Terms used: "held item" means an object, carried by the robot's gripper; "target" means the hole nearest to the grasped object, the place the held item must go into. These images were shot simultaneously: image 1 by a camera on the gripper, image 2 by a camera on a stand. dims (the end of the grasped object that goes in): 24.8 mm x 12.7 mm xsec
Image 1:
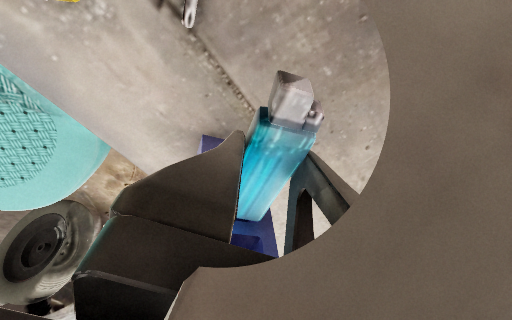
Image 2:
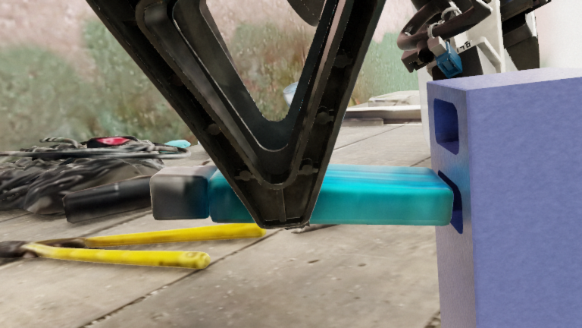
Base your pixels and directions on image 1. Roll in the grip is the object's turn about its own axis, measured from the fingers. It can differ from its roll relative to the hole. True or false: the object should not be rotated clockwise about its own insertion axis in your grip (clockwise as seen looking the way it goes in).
False
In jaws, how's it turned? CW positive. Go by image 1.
-9°
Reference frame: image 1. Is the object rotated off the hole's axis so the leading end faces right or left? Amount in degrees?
0°
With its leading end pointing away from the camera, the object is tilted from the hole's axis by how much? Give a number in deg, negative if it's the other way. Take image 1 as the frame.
9
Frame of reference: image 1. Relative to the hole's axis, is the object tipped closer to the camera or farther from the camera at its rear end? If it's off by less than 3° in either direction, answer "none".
Closer
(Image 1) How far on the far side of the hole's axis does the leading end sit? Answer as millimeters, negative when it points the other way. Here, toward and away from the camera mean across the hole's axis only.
-0.5
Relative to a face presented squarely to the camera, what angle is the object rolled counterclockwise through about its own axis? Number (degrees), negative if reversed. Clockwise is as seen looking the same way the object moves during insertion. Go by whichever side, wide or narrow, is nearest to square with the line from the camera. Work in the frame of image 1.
21
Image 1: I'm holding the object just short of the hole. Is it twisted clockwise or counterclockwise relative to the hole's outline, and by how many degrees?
Clockwise, 2 degrees.
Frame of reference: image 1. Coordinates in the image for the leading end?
(239, 211)
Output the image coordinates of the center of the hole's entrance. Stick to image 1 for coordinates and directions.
(236, 210)
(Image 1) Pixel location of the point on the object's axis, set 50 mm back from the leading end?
(270, 147)
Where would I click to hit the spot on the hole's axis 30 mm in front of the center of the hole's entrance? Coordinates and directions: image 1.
(255, 171)
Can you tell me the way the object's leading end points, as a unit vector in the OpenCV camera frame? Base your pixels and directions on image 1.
[-0.30, 0.65, 0.70]
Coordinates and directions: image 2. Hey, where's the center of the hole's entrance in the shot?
(449, 200)
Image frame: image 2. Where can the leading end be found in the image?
(444, 196)
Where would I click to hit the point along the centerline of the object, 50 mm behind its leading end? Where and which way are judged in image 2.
(270, 193)
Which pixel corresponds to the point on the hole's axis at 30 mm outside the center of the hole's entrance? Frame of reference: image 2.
(344, 210)
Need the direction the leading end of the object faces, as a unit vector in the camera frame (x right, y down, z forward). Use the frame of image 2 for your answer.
[1.00, 0.01, 0.01]
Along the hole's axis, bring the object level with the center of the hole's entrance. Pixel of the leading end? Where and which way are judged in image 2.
(447, 195)
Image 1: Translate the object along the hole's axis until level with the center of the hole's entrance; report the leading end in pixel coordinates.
(238, 212)
